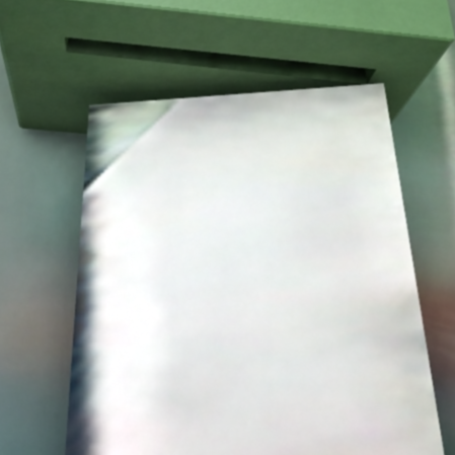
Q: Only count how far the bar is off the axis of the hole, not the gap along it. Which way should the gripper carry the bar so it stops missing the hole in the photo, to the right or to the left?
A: It should carry it to the left.
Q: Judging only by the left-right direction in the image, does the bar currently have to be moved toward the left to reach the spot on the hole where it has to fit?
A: Yes
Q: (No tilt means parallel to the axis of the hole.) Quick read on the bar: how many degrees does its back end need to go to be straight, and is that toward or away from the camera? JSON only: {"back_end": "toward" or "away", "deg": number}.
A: {"back_end": "toward", "deg": 3}
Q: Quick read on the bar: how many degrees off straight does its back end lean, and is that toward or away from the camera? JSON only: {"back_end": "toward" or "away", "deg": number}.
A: {"back_end": "away", "deg": 3}
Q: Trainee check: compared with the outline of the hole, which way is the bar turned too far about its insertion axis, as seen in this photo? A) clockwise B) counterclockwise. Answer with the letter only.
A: B
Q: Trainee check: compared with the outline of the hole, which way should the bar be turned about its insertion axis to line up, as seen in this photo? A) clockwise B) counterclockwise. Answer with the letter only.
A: A
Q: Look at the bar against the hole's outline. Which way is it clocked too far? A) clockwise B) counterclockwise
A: B
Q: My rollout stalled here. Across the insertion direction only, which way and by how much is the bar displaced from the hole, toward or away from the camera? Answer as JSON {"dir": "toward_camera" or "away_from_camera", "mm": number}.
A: {"dir": "away_from_camera", "mm": 11.2}
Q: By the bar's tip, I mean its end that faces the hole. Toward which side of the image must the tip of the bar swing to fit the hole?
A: Right
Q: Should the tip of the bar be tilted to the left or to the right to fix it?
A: The tip should be tilted to the right.
